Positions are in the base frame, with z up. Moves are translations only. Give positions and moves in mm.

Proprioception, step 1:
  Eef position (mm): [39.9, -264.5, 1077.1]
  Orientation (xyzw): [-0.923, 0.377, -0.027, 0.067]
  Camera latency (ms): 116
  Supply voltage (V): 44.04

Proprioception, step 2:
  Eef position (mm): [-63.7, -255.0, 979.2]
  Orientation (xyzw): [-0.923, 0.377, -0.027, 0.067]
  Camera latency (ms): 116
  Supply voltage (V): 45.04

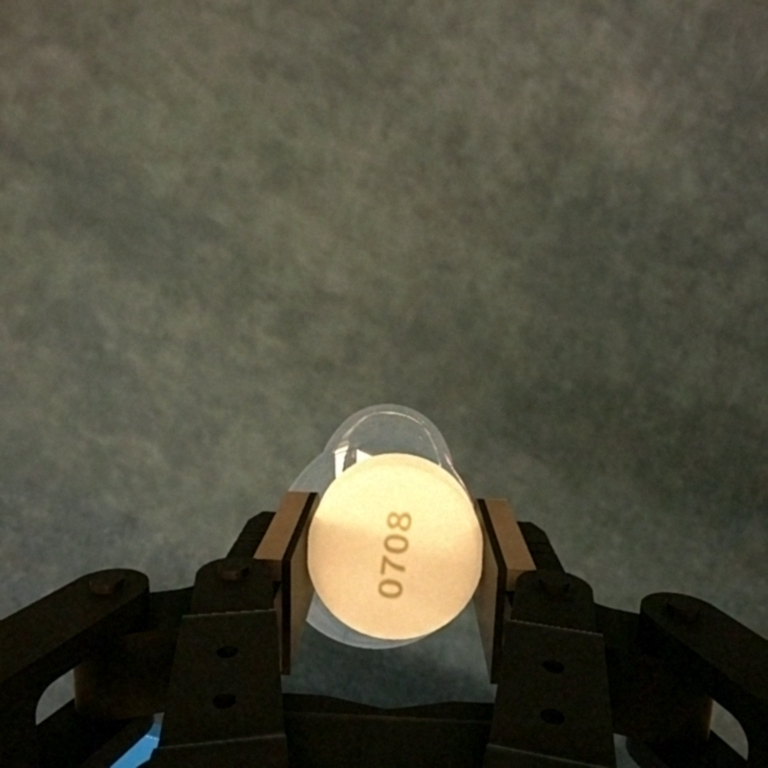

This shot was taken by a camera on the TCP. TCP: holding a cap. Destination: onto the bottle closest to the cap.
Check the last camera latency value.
116 ms
